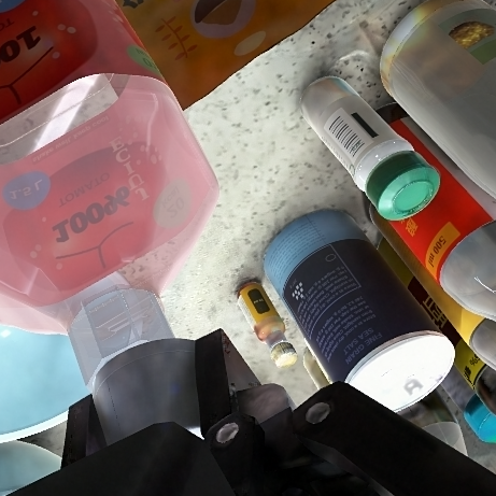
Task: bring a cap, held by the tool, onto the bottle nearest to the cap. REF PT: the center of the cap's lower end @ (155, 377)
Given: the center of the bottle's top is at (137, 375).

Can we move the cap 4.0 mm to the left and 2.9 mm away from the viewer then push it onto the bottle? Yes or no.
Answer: No. Swing the cap's back end 6° to the right and 3° toward the viewer, pivoting on its leading end. Then make that move, and slide it straight on.
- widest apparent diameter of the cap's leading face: 130 px
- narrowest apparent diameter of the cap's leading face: 70 px
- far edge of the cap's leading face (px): (167, 408)
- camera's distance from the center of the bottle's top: 22.2 cm
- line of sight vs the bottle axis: 55°
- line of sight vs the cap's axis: 58°
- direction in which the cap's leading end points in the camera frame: [-0.22, -0.71, 0.67]
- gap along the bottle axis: 4.7 mm
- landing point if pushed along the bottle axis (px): (149, 363)
